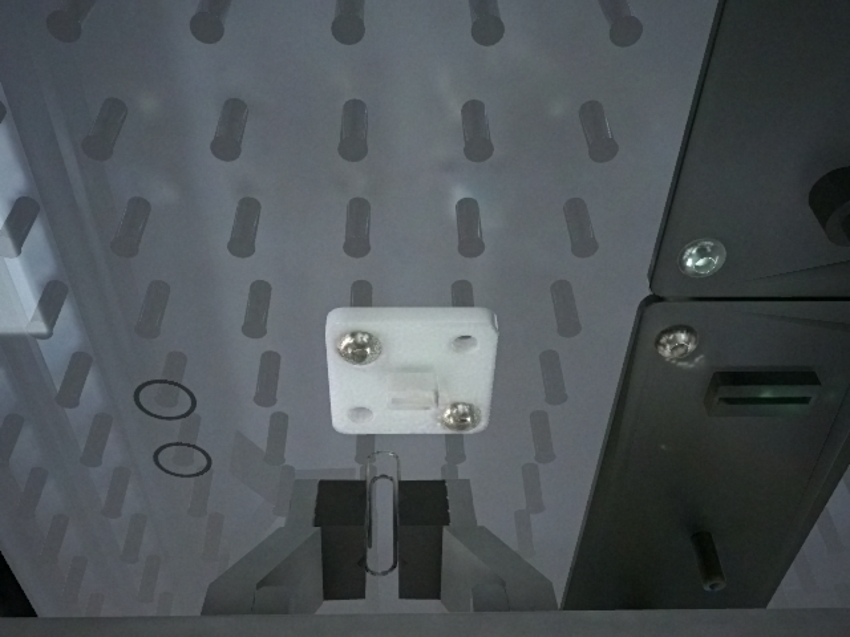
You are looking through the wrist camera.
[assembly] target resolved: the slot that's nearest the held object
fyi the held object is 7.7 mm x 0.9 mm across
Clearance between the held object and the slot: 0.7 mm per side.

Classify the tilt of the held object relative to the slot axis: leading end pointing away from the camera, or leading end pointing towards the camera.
Away

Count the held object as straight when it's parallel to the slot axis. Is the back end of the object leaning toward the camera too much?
Yes

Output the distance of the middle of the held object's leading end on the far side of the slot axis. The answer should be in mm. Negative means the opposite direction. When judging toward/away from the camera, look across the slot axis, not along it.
-2

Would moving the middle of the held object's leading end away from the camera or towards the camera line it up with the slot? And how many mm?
Away, 2 mm

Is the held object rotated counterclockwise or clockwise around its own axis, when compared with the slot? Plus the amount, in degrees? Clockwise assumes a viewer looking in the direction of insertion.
0°
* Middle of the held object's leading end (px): (383, 450)
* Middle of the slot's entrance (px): (412, 401)
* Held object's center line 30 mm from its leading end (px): (382, 556)
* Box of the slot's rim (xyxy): [392, 397, 433, 404]
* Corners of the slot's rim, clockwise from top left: (392, 398), (433, 397), (432, 404), (392, 404)
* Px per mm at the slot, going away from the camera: 2.8
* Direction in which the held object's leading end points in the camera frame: [-0.04, -0.56, 0.82]
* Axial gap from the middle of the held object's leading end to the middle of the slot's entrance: 16 mm
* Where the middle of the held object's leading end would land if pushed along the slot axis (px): (383, 395)
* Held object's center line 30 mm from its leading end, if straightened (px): (382, 571)
